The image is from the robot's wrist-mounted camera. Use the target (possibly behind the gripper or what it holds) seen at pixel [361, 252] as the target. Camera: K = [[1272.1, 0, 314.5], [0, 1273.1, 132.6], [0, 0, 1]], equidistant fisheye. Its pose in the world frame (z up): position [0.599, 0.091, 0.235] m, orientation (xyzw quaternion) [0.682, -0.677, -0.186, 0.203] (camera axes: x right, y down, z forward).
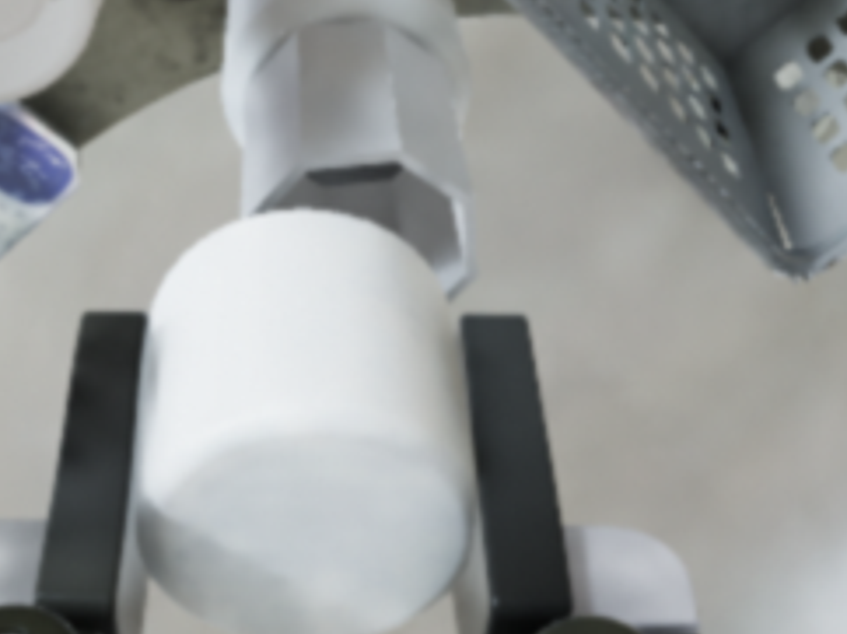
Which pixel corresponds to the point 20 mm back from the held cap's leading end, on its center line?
[303, 446]
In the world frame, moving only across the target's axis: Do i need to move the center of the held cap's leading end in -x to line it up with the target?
No
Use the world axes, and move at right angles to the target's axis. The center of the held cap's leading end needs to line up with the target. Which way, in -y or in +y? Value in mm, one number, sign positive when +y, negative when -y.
-7.2
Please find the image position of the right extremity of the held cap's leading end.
[448, 319]
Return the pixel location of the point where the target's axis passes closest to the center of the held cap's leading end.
[364, 288]
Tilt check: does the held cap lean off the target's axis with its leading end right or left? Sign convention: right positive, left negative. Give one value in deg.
-1
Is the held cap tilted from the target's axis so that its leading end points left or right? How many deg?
1° left
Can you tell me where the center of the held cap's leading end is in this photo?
[300, 328]
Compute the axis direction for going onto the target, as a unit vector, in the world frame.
[0.00, 0.00, -1.00]
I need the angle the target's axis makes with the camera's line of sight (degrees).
37
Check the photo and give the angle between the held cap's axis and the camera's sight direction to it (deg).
37
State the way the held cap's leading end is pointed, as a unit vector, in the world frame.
[-0.06, 0.01, -1.00]
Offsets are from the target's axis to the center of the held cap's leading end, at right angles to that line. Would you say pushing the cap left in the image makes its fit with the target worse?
Yes
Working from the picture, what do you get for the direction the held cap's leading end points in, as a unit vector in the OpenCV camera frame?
[-0.03, -0.48, 0.88]
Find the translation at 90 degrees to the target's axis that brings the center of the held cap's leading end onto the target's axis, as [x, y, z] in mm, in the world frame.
[5.8, -7.2, 0.0]
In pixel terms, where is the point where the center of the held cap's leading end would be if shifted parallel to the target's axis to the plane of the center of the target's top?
[299, 290]
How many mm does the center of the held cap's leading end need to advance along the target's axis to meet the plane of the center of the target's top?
6.8 mm
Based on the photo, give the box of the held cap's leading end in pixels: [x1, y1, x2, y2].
[152, 203, 447, 436]
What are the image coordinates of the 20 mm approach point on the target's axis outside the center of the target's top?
[371, 368]
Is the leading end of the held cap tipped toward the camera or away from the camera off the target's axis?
Away
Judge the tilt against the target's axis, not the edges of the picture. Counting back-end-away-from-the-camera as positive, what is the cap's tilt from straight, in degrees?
-3 degrees
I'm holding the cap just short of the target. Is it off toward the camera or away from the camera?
It's off away from the camera.
